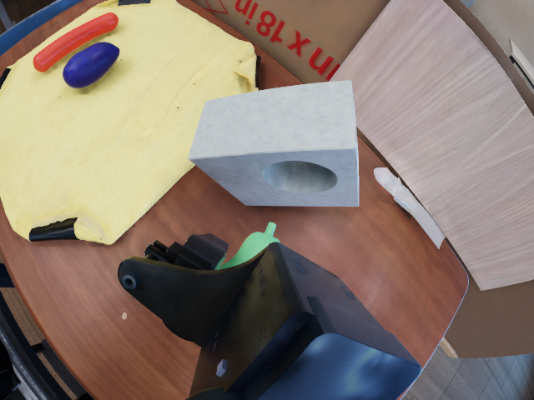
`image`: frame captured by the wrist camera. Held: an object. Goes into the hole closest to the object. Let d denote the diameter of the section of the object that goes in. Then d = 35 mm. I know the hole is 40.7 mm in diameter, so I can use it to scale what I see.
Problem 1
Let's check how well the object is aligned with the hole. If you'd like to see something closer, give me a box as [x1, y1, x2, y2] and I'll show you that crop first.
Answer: [160, 80, 380, 300]
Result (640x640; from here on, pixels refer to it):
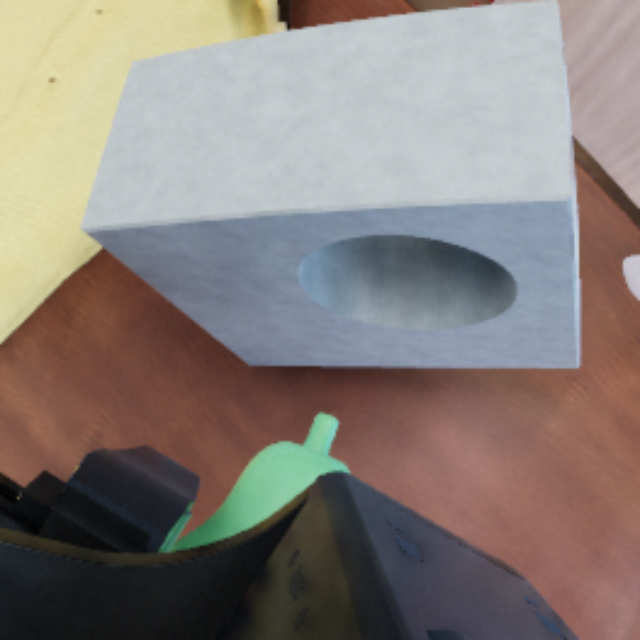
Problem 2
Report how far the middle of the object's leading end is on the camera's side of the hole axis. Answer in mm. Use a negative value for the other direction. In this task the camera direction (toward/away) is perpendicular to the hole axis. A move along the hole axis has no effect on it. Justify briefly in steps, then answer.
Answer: Leading end at [329, 416], hole at [406, 288]
Gap along the axis ≈ 24.4 mm
Pushed straight in, it lands at [344, 291]
Its miss has a component of 9.7 px farther from the camera
Scale that way ≈ 2.18 px/mm
Offset = 9.7 / 2.18 = 4.4 mm
=> -4.4
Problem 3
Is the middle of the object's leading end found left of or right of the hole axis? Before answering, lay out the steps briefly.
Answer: Leading end at [329, 416], hole at [406, 288]
Gap along the axis ≈ 24.4 mm
Pushed straight in, it lands at [344, 291]
Its miss has a component of 61.4 px left
Scale that way ≈ 5.38 px/mm
Offset = 61.4 / 5.38 = 11.4 mm
=> left
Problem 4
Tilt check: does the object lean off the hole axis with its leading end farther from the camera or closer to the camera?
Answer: closer
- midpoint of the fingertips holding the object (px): [262, 570]
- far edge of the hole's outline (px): [398, 328]
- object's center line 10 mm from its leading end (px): [308, 467]
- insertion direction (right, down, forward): [0.13, -0.94, 0.32]
